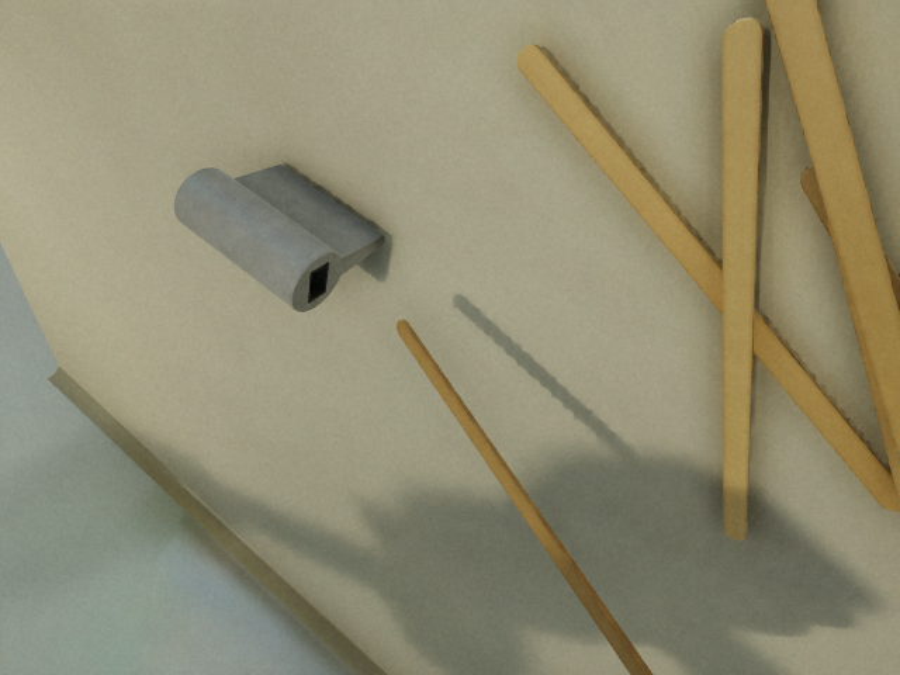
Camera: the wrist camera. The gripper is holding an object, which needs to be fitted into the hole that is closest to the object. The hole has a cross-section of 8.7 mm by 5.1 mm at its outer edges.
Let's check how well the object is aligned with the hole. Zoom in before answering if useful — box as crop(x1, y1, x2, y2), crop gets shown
crop(240, 210, 540, 510)
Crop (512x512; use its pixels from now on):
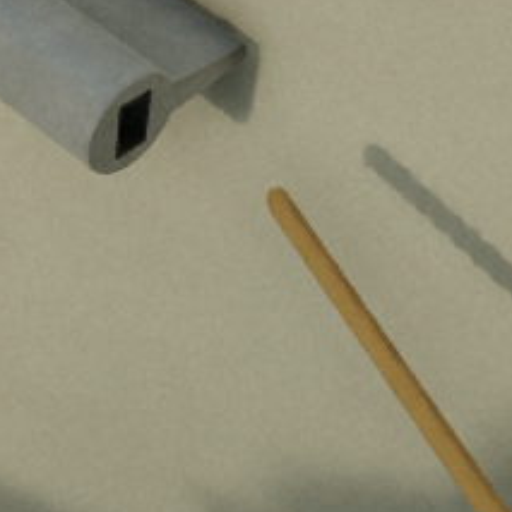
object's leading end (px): [270, 191]
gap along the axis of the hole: 22.1 mm
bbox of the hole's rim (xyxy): [118, 94, 148, 154]
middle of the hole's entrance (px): [133, 125]
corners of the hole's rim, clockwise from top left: [122, 110], [148, 94], [143, 138], [118, 154]
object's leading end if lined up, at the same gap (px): [254, 214]

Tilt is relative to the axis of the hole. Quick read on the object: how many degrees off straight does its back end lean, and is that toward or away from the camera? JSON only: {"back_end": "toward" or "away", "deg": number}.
{"back_end": "toward", "deg": 6}

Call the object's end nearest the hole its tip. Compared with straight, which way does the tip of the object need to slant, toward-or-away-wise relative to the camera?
Toward the camera
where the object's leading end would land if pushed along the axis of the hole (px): [148, 102]

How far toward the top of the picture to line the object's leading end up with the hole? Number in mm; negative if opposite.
-3.8

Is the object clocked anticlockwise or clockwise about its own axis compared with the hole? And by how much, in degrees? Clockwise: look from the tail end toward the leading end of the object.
Can't tell exactly from this view: somewhere between 13° clockwise and 19° anticlockwise. I'd look again from closer, or from another side.
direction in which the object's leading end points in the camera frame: [-0.55, -0.77, 0.32]
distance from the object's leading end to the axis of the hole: 3.8 mm
